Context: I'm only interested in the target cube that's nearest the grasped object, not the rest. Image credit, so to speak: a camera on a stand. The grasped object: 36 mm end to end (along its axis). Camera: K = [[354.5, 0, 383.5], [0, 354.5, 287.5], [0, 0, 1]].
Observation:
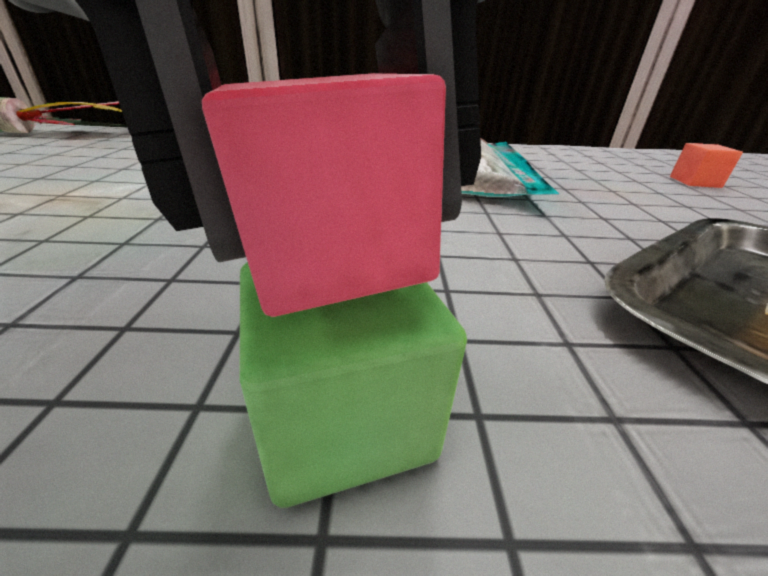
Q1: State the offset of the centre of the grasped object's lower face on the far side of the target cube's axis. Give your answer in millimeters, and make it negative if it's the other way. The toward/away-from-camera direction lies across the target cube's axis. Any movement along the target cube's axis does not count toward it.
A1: -2.6
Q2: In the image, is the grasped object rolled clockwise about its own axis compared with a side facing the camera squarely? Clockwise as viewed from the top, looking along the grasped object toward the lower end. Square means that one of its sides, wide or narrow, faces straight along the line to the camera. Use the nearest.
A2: No
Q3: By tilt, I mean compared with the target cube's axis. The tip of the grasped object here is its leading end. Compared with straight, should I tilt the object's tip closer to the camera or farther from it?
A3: Farther from the camera.
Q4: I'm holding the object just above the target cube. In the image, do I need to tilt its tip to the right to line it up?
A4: No
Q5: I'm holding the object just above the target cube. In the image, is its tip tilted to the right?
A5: Yes
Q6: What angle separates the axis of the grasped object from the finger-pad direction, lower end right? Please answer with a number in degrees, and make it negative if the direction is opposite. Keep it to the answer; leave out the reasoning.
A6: 0
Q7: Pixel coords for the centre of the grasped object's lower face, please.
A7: x=339, y=260
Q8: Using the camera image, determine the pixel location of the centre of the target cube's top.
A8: x=341, y=290
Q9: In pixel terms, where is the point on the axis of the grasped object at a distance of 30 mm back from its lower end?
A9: x=319, y=119
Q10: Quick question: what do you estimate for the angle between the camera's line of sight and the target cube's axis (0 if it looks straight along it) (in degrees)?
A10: 56°
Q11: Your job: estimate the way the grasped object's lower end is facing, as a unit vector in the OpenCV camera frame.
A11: [0.06, 0.84, 0.54]
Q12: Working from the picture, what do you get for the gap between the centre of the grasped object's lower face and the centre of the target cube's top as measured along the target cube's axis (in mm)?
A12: 10.1 mm
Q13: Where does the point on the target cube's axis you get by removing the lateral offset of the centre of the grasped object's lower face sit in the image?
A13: x=340, y=255
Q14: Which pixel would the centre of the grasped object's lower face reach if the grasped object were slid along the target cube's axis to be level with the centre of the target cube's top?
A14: x=340, y=296
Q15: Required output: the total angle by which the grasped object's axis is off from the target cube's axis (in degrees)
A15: 6°
